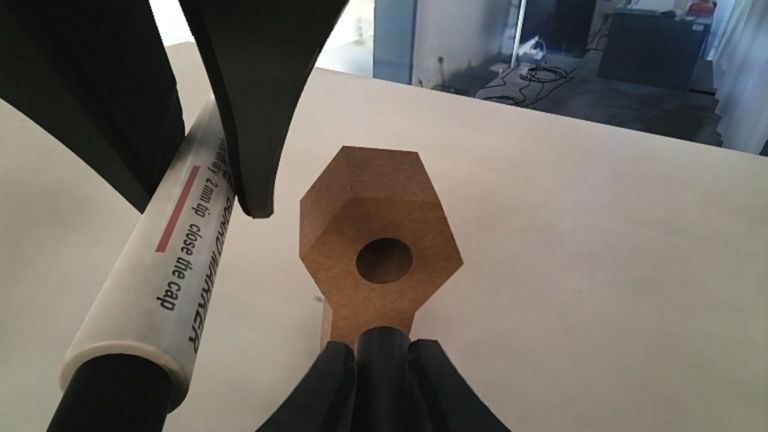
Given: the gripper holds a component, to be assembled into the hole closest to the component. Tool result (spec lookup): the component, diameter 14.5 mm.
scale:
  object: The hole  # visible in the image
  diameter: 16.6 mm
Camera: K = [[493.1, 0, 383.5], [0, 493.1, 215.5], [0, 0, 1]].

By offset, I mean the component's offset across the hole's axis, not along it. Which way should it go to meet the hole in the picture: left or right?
Right
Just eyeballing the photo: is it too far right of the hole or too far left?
It's too far left.
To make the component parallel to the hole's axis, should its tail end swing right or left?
Right
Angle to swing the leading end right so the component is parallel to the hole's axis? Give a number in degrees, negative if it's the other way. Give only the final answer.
-9
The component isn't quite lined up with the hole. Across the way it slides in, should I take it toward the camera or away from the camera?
toward
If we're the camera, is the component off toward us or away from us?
away from us
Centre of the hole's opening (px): (384, 261)
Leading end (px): (383, 345)
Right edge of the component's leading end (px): (412, 343)
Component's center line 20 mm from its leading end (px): (382, 414)
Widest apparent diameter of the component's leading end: 57 px
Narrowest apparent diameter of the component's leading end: 40 px
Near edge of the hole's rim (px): (380, 238)
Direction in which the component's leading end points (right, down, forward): [0.01, -0.53, 0.85]
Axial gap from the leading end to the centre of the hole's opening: 23.9 mm
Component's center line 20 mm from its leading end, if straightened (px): (396, 413)
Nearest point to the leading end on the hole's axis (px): (397, 320)
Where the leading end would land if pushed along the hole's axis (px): (372, 285)
